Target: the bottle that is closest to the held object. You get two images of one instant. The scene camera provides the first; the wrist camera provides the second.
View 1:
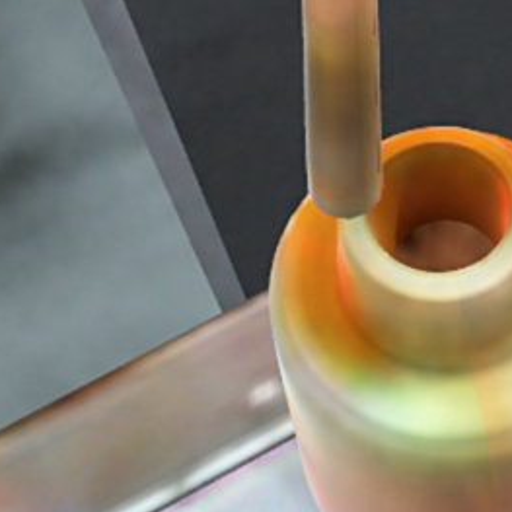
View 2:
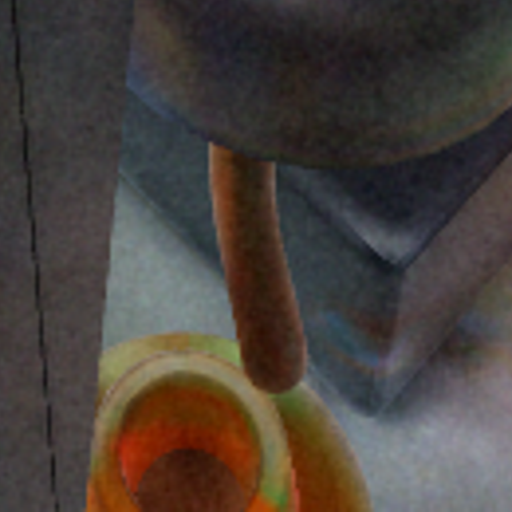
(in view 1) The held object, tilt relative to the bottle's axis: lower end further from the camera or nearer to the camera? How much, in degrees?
nearer, 5°

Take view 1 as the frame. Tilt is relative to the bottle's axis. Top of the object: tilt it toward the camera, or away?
Toward

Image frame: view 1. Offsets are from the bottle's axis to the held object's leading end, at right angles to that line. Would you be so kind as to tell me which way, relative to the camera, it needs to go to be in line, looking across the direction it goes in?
Away from the camera

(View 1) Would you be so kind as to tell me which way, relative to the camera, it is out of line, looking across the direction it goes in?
Toward the camera

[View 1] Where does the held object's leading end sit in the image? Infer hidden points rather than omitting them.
[347, 192]

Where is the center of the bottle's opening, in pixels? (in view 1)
[437, 207]

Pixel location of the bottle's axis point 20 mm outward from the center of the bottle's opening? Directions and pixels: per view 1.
[424, 105]

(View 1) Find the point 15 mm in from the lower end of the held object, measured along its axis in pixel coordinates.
[326, 97]

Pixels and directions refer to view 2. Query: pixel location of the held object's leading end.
[273, 359]

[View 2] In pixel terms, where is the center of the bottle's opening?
[189, 450]

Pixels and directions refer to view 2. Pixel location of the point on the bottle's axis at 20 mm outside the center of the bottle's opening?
[188, 362]

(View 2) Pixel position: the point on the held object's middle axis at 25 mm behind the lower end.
[277, 257]

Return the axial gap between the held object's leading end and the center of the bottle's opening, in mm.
13 mm

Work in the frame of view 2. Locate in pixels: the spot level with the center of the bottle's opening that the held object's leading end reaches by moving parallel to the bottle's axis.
[271, 417]

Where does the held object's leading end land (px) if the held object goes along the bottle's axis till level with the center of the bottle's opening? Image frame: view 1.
[362, 254]
